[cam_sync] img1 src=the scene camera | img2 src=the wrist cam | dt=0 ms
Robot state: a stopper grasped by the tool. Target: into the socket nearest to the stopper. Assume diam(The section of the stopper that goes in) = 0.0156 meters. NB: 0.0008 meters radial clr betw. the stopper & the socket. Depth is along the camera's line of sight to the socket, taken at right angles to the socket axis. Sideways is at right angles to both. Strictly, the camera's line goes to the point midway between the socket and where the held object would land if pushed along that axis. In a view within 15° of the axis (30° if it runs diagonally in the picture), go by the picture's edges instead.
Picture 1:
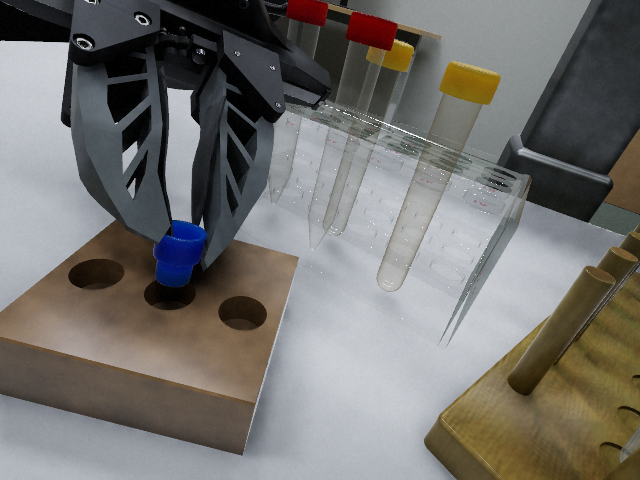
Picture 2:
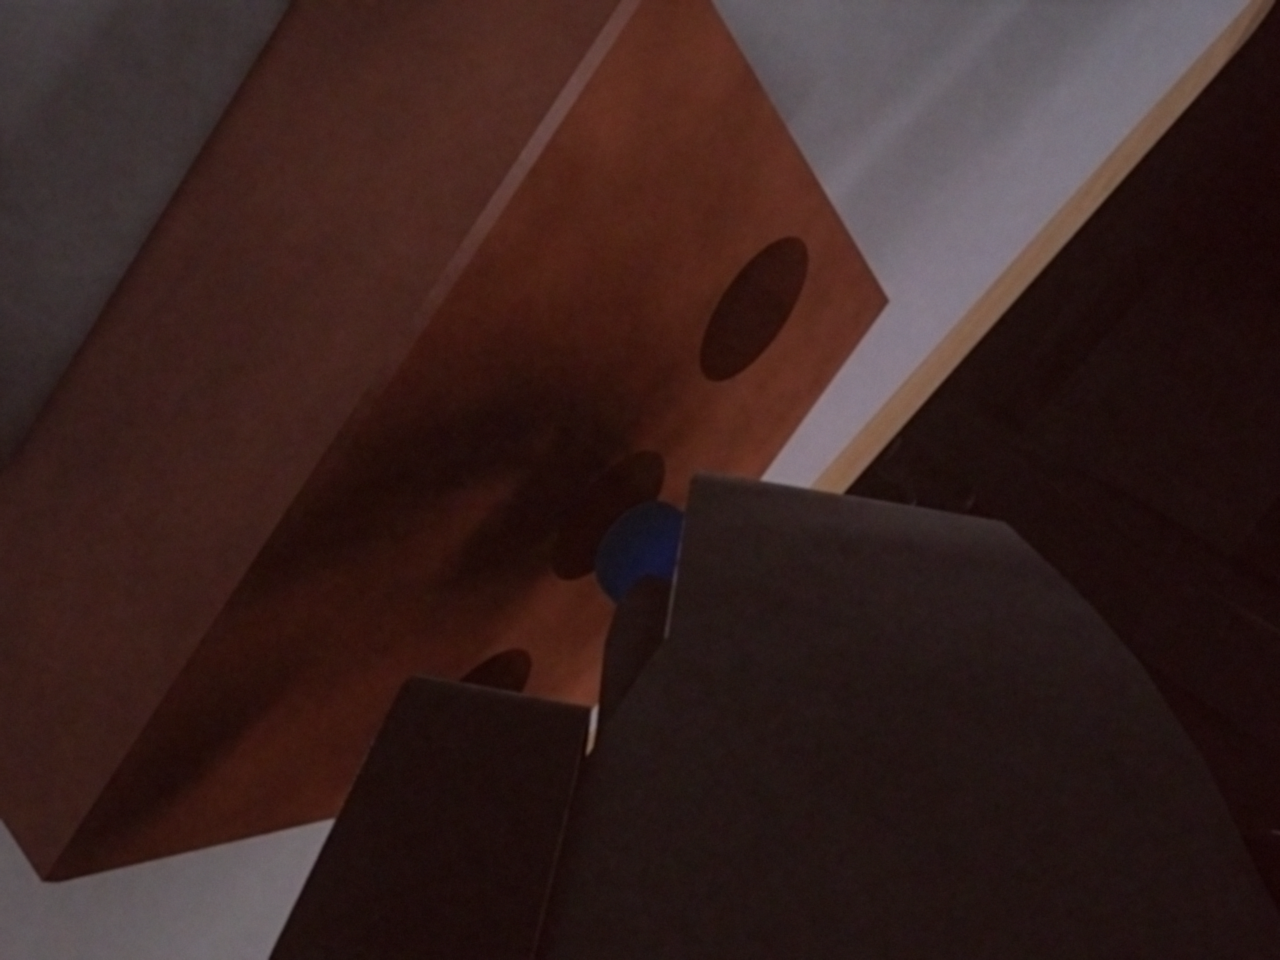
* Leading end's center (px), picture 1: (172, 279)
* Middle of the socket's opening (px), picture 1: (170, 293)
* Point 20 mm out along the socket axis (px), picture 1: (172, 247)
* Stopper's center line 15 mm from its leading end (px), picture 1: (179, 242)
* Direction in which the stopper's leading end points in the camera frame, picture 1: [-0.30, 0.89, 0.34]
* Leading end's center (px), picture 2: (632, 543)
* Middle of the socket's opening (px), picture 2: (610, 516)
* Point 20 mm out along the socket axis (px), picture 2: (751, 633)
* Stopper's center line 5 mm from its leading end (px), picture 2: (664, 569)
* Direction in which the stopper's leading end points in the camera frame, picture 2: [-0.65, -0.49, 0.58]
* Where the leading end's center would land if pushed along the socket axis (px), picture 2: (601, 517)
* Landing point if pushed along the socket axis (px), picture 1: (171, 289)

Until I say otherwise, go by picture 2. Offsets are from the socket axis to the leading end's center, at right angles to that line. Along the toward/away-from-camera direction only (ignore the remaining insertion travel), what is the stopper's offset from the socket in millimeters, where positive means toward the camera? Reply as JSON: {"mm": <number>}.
{"mm": 1.6}

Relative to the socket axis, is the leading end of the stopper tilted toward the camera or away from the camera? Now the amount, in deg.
Away, 11 degrees

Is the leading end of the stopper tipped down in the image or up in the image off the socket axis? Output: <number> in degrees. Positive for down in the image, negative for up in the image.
1

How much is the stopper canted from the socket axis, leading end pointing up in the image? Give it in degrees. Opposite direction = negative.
-1
